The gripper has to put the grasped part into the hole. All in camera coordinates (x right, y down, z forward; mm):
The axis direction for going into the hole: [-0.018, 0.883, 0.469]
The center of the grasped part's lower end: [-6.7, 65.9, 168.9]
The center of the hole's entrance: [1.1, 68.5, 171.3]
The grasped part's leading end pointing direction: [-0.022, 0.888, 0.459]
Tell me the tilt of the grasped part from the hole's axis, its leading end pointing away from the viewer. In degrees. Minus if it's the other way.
-0.7

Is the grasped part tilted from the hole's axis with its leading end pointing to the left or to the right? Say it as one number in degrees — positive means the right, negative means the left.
-0.2

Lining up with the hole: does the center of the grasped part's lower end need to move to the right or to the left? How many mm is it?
right, 7.9 mm

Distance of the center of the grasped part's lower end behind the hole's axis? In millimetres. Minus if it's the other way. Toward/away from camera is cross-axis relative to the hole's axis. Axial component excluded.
-0.8
